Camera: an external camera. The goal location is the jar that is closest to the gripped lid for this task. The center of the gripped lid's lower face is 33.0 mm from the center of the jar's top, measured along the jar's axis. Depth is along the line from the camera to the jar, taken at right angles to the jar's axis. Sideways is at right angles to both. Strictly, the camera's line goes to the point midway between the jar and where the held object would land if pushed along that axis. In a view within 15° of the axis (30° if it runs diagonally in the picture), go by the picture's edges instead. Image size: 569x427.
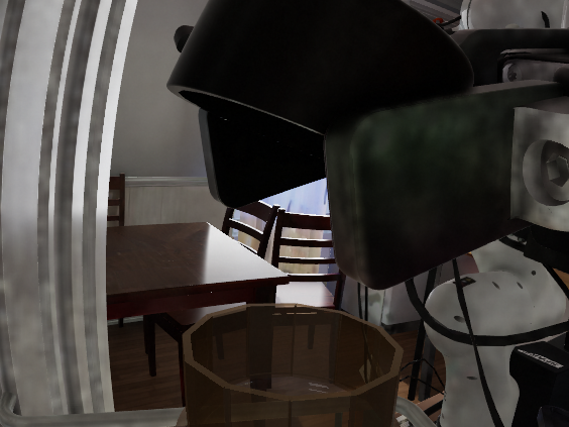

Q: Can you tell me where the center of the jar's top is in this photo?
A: (293, 342)

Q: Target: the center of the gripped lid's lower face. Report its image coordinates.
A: (296, 139)

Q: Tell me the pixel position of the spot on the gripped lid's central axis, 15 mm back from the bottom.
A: (336, 53)

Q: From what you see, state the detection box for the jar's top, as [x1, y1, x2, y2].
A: [182, 302, 403, 399]

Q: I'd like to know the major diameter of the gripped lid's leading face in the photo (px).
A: 282 px

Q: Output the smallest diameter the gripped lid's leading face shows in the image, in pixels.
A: 25 px

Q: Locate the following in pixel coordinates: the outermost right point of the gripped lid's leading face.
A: (423, 191)

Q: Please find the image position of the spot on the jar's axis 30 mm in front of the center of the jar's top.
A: (313, 161)

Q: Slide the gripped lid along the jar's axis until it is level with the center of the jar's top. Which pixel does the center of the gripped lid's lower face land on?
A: (274, 337)

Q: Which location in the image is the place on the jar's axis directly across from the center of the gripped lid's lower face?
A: (317, 142)

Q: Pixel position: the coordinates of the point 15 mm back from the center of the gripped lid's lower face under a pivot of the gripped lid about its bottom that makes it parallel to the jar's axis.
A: (314, 44)

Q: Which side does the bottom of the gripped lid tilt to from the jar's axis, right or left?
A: Left

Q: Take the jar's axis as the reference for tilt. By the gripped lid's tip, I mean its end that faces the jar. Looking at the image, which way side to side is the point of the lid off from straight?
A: Left

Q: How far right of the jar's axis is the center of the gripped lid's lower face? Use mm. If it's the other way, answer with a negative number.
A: -3.3

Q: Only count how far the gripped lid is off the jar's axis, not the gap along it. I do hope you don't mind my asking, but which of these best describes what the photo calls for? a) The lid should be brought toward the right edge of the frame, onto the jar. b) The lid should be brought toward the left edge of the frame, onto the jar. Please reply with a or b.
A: a

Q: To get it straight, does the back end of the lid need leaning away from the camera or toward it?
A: Toward the camera

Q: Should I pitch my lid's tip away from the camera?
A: Yes.

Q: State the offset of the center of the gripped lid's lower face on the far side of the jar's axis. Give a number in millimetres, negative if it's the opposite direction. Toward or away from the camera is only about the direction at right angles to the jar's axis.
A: 1.4

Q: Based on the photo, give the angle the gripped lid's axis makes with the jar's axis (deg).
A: 16°
